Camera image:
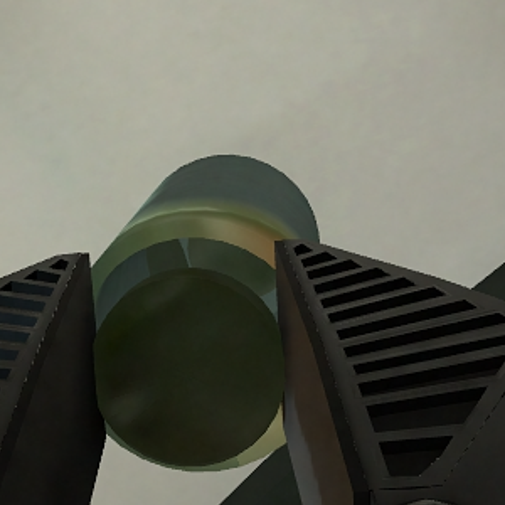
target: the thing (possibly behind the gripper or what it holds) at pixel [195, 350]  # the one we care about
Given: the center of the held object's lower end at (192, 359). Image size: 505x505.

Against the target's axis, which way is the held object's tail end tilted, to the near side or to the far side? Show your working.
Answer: Leading end at (192, 359)
10 mm back along its center line: (182, 382)
If it were straight, that would be at (184, 386)
The difference has a component of 3.2 px to the near side
At about 7.34 px/mm, that's 3.2 / 7.34 = 0.4 mm
Its tail end leans asin(0.4 / 10) = 2° that way, so its leading end points to the far side
=> Near side

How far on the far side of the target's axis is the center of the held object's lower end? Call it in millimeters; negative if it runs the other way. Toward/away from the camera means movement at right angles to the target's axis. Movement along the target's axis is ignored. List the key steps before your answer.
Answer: Leading end at (192, 359), target at (195, 350)
Gap along the axis ≈ 4.4 mm
Pushed straight in, it lands at (195, 348)
Its miss has a component of 1.4 px to the near side
Scale that way ≈ 6.64 px/mm
Offset = 1.4 / 6.64 = 0.2 mm
=> -0.2

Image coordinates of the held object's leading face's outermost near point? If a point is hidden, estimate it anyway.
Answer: (219, 271)

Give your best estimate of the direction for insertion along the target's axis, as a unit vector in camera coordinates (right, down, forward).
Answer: [0.08, -0.20, 0.98]

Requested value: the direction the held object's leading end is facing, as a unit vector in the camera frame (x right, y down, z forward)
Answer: [0.10, -0.15, 0.98]
